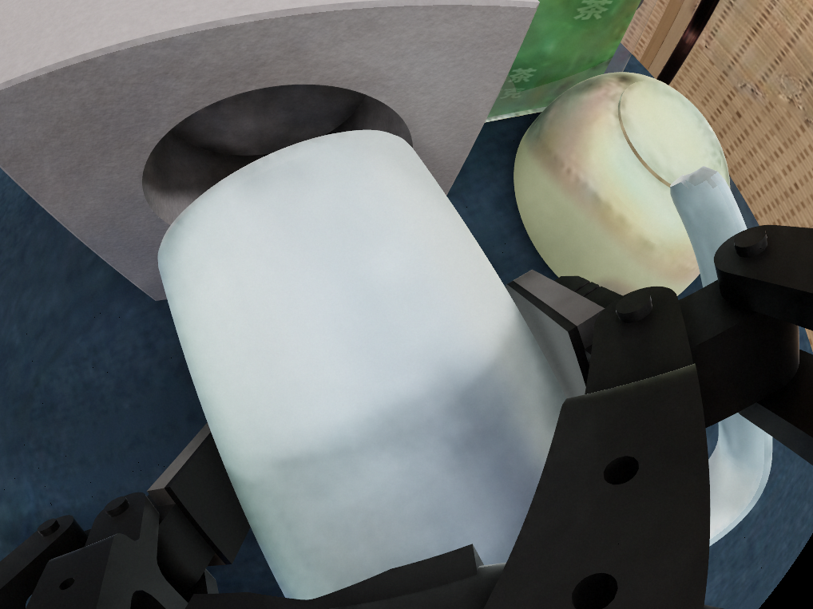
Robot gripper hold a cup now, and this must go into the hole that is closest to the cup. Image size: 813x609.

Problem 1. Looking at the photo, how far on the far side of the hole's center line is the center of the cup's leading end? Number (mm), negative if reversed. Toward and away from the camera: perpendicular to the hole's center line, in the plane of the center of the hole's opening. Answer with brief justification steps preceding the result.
Leading end at (285, 207), hole at (281, 183)
Gap along the axis ≈ 9.6 mm
Pushed straight in, it lands at (278, 173)
Its miss has a component of 11.1 px nearer to the camera
Scale that way ≈ 2.16 px/mm
Offset = 11.1 / 2.16 = 5.1 mm
So: -5.1

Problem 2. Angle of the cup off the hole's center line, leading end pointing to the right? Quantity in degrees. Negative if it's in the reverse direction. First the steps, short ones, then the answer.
Leading end at (285, 207)
50 mm back along its center line: (381, 407)
If it were straight, that would be at (327, 430)
The difference has a component of 59.8 px to the right
At about 4.86 px/mm, that's 59.8 / 4.86 = 12.3 mm
Its back end leans asin(12.3 / 50) = 14° that way, so its leading end points to the left
So: -14

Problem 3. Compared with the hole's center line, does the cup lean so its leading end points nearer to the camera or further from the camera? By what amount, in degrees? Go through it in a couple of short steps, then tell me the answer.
If it were straight, the cup would be seen about 62° from end-on
It's seen about 71° from end-on
Its back end leans 71 - 62 = 9° further from the camera, so its leading end points nearer to the camera
So: nearer, 9°
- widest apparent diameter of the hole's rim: 274 px
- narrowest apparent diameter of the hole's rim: 152 px
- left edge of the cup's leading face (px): (166, 260)
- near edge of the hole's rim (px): (263, 87)
